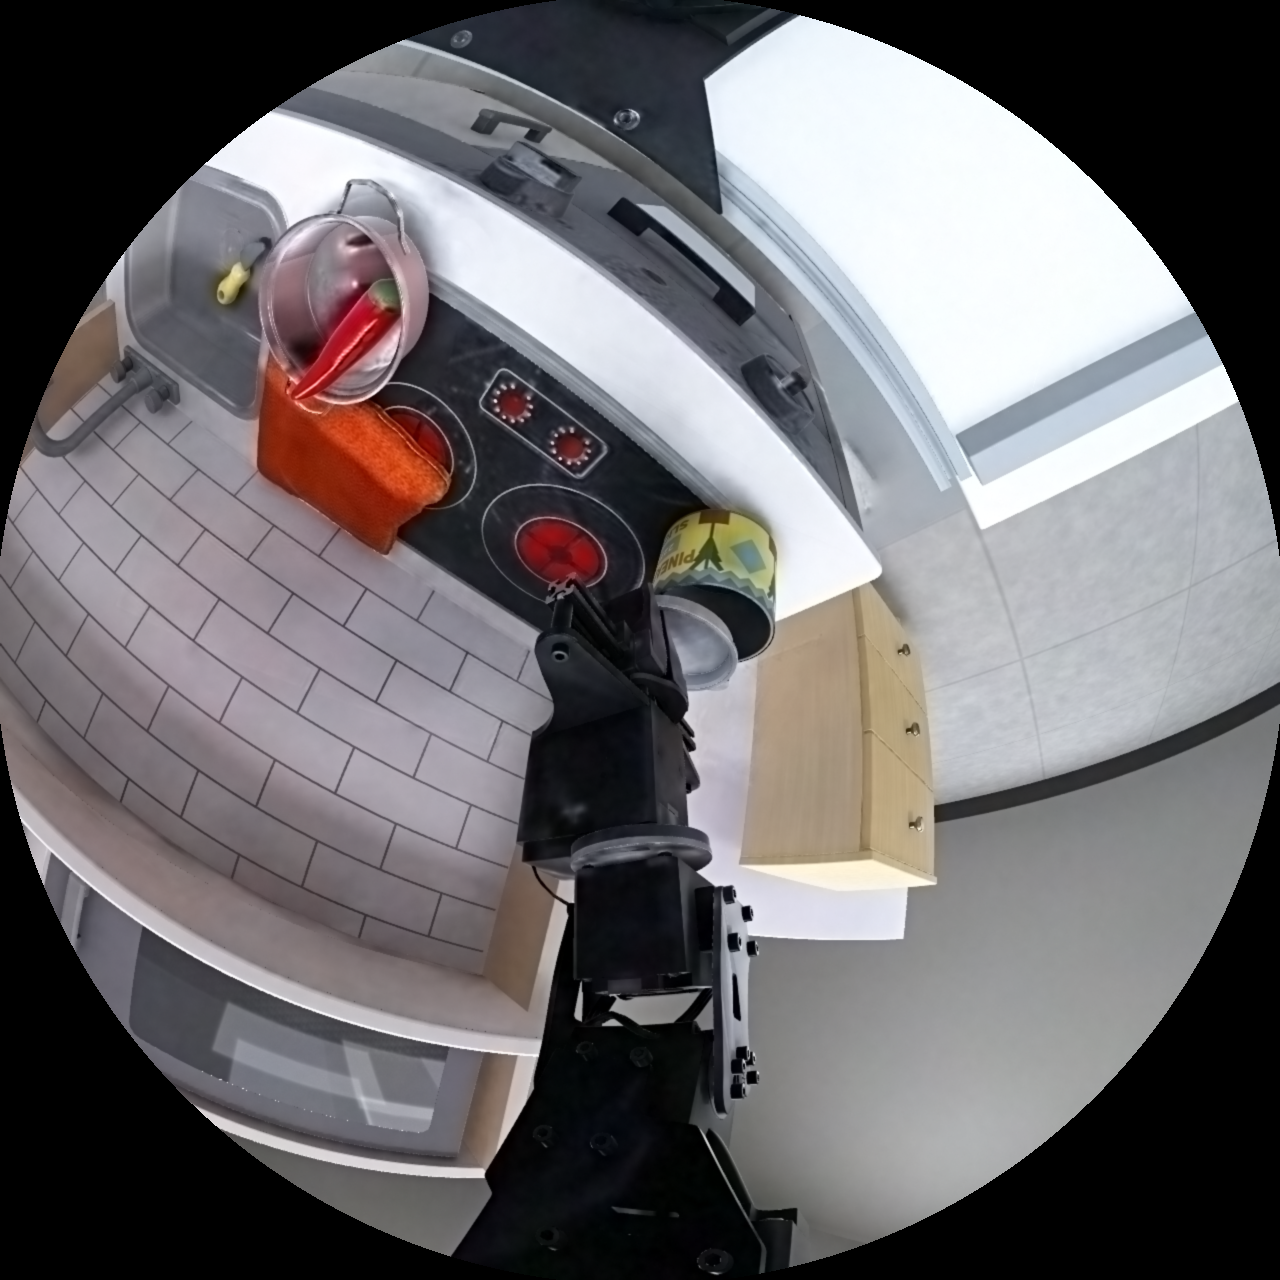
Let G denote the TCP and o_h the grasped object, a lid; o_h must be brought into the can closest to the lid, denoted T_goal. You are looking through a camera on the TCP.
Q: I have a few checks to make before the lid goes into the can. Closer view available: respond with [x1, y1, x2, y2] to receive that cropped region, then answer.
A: [480, 450, 780, 750]
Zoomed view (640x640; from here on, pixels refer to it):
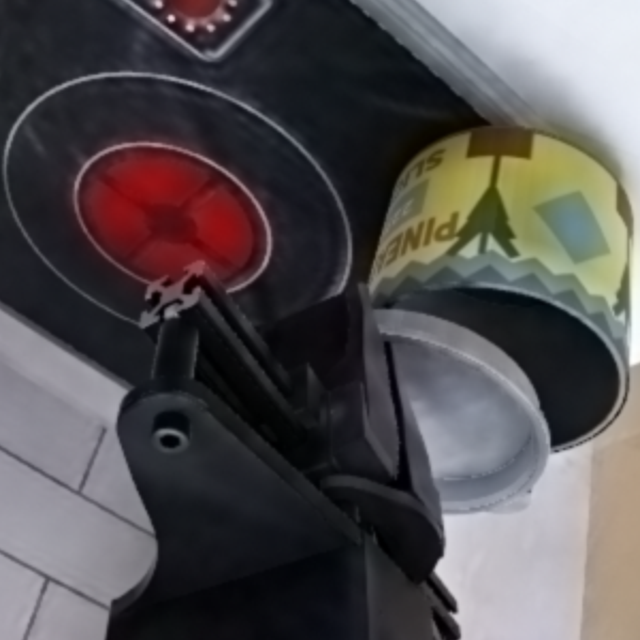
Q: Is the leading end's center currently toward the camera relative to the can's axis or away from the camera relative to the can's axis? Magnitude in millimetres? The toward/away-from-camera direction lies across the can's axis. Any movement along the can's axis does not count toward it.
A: away, 5 mm
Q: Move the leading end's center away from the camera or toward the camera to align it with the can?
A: toward
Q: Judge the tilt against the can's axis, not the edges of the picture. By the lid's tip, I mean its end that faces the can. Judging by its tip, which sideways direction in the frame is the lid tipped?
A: Right
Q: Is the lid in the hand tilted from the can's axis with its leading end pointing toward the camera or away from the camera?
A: away
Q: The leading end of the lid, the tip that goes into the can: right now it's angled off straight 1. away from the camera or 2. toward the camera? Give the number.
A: 1
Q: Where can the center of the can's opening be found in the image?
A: (488, 378)
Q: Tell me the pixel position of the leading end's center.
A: (412, 399)
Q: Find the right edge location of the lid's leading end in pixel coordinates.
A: (538, 429)
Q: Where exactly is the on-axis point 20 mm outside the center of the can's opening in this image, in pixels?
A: (476, 452)
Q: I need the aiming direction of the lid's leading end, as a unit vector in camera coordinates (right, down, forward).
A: [0.27, -0.77, 0.58]
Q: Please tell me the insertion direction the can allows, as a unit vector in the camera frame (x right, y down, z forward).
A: [0.22, -0.80, 0.56]
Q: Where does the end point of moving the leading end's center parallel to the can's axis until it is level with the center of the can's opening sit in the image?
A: (417, 379)
